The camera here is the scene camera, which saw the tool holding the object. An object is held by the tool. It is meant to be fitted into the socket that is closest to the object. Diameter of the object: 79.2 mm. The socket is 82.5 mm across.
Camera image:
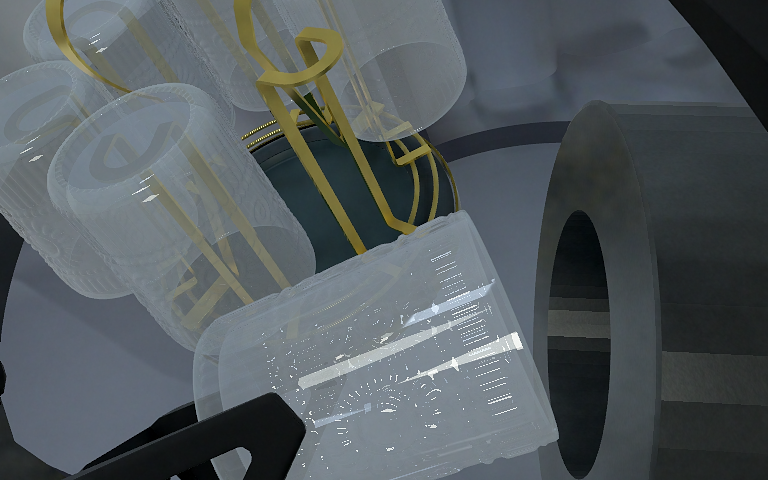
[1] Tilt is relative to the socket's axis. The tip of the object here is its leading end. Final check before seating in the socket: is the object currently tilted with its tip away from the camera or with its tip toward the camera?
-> It is tilted with its tip 5° toward the camera.

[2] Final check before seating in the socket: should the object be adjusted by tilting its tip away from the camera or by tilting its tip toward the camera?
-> It should be adjusted by tilting its tip 5° away from the camera.

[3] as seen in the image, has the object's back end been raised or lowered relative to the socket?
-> it's been lowered.

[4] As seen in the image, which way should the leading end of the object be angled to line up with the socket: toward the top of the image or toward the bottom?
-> bottom

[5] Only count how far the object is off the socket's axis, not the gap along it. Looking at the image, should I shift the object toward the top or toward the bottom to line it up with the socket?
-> Shift it toward the bottom of the image.

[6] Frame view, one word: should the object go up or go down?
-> down

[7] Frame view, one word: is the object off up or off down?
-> up

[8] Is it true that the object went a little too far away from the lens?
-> Yes

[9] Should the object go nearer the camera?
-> Yes

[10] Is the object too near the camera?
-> No
